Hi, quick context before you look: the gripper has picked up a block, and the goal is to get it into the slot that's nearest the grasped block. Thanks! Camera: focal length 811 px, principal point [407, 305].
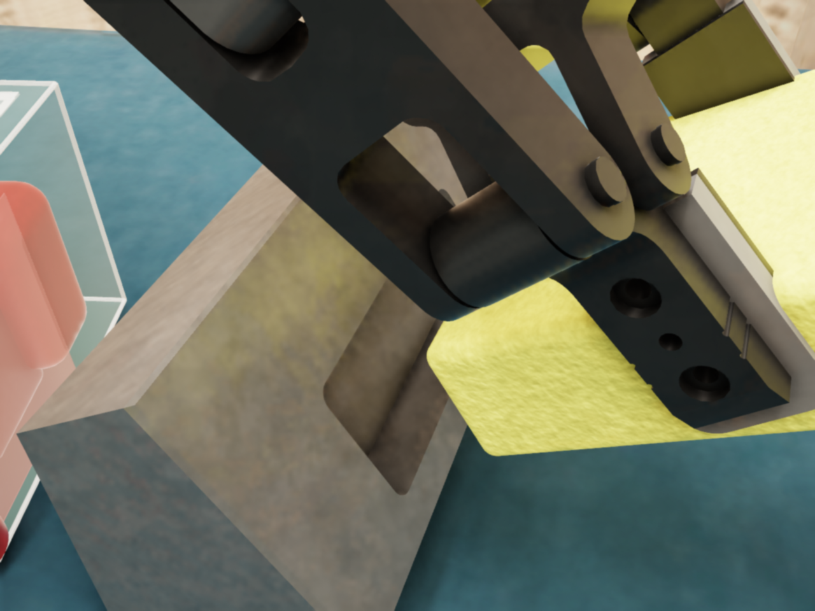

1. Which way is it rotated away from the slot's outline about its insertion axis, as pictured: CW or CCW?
CW
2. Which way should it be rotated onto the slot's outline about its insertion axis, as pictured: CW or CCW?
CCW
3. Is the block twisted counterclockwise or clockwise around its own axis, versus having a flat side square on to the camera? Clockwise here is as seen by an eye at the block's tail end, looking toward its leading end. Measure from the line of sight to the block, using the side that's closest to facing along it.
Counterclockwise
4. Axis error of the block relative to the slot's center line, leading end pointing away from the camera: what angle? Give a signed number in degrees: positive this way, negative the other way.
+1
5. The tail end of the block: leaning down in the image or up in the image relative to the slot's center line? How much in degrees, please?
Down, 2 degrees
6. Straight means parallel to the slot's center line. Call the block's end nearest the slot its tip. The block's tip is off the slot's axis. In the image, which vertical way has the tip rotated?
Up
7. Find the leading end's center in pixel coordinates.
[508, 294]
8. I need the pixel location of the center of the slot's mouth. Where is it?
[425, 326]
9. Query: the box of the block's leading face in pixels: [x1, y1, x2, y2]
[417, 160, 573, 460]
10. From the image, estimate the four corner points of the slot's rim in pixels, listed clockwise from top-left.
[442, 183], [500, 278], [403, 502], [318, 394]
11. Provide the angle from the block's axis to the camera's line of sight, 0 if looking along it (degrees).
61 degrees
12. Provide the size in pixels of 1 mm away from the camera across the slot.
2.5
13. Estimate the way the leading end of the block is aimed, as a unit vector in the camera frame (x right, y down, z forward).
[-0.79, 0.18, 0.59]
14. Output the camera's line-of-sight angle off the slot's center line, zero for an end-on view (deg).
56 degrees
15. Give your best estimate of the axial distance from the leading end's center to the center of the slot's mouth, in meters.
0.0221 m
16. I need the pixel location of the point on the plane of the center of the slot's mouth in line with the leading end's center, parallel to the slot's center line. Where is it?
[424, 315]
